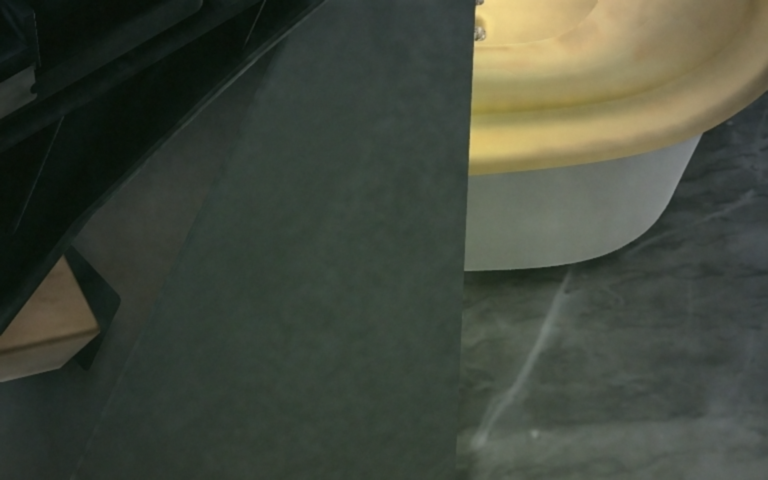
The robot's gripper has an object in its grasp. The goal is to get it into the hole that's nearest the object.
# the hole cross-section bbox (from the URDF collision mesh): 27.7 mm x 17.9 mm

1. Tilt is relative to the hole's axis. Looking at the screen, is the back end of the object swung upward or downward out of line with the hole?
downward

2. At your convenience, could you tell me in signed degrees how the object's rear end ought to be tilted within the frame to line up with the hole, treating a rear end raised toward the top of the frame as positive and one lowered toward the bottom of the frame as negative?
+5°

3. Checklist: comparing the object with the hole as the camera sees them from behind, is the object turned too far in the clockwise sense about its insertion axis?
Yes

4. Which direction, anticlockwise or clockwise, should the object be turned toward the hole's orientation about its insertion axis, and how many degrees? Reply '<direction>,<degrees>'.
anticlockwise,23
